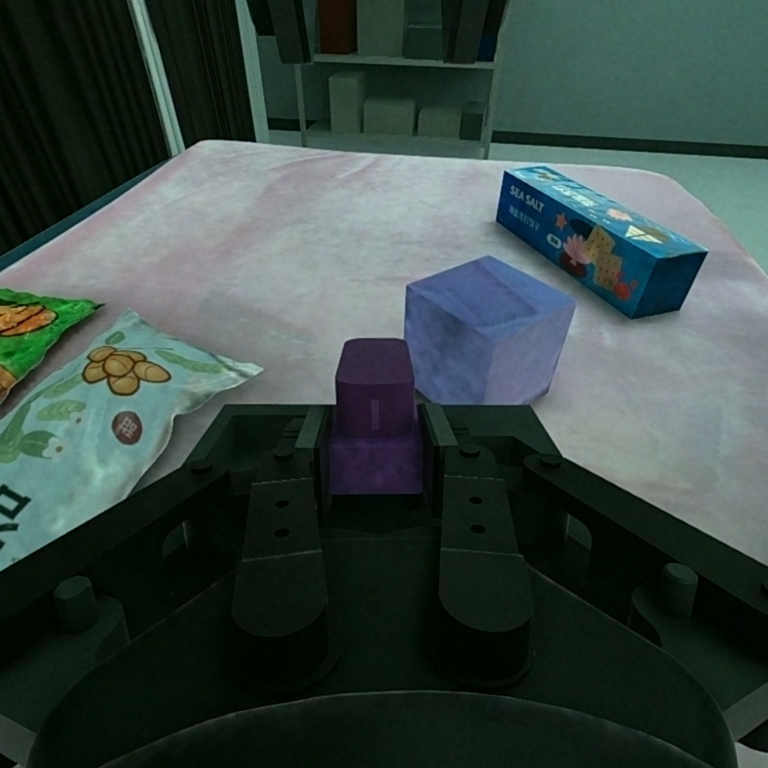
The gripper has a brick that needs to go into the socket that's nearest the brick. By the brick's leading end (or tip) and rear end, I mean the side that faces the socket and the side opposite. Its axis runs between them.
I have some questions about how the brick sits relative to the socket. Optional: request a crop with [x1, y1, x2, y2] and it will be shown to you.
[260, 310, 500, 550]
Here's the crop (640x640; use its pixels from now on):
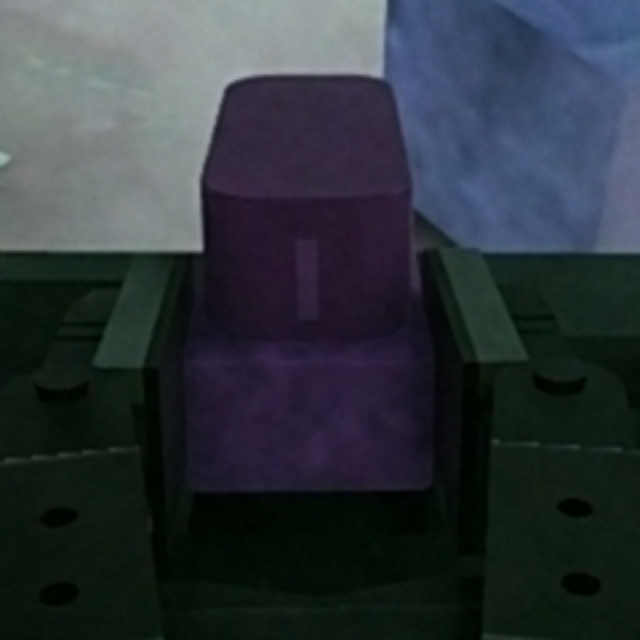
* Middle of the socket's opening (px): (309, 386)
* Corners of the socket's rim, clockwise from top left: (212, 280), (413, 280), (444, 534), (163, 533)
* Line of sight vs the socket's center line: 58°
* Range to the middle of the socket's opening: 18.7 cm
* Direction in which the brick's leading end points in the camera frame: [0.01, 0.94, 0.34]
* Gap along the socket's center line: 3.9 mm
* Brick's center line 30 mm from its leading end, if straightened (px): (309, 178)
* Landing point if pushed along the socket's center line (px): (311, 392)
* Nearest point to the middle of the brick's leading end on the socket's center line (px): (308, 363)
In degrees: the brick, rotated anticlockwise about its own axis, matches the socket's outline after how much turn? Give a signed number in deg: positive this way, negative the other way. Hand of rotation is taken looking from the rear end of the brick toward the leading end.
-1
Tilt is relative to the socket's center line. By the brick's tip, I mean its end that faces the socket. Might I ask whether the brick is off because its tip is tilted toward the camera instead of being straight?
Yes
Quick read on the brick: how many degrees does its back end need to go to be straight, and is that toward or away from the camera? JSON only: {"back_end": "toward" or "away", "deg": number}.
{"back_end": "toward", "deg": 4}
